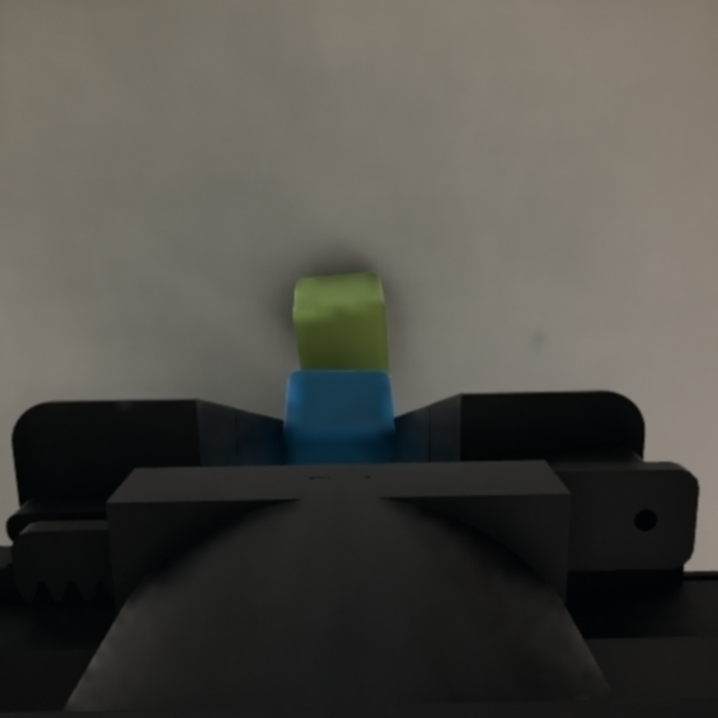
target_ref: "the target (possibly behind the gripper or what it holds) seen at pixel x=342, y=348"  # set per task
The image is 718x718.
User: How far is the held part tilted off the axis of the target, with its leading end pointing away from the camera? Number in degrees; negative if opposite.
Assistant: -5
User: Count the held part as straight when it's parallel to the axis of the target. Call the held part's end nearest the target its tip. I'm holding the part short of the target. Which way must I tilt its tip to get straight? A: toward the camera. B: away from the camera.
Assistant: B
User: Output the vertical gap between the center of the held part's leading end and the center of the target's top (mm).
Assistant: 20.7
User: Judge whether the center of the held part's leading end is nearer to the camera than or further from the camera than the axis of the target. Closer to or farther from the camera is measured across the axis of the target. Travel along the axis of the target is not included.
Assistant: further
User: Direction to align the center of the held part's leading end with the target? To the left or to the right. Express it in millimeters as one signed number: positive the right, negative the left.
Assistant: 1.9
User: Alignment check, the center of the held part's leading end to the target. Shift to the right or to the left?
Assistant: right
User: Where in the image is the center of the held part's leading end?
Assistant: (338, 405)
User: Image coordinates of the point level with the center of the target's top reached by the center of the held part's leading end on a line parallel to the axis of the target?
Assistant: (337, 367)
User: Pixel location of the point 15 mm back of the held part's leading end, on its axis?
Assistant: (339, 442)
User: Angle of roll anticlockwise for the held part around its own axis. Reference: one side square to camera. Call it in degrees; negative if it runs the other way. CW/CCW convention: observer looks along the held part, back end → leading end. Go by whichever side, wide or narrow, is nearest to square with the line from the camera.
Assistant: -1
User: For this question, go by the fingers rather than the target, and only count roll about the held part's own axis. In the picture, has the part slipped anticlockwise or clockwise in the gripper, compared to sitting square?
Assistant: clockwise
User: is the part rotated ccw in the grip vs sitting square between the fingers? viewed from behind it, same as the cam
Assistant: no
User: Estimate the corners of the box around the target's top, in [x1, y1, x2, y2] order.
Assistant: [294, 306, 388, 389]
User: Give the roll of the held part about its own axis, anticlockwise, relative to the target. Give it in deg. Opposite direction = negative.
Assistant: -6
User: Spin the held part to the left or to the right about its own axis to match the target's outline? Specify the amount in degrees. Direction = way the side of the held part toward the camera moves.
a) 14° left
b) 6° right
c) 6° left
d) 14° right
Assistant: c
